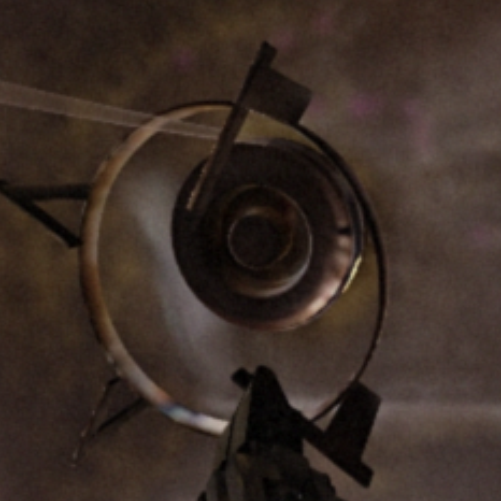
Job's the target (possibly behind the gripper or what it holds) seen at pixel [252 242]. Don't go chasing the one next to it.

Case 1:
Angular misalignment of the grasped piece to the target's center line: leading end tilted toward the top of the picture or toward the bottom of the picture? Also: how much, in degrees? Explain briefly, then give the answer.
Leading end at (215, 277)
50 mm back along its center line: (166, 297)
If it were straight, that would be at (170, 307)
The difference has a component of 9.0 px toward the top of the picture
At about 1.94 px/mm, that's 9.0 / 1.94 = 4.6 mm
Its tail end leans asin(4.6 / 50) = 5° that way, so its leading end points toward the bottom of the picture
Final answer: 5° down
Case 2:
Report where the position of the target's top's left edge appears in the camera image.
(185, 234)
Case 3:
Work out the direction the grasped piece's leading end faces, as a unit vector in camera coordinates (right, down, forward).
[0.50, -0.21, 0.84]
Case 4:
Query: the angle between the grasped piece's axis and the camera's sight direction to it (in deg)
31
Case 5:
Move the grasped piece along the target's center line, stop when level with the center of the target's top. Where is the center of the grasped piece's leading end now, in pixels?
(263, 245)
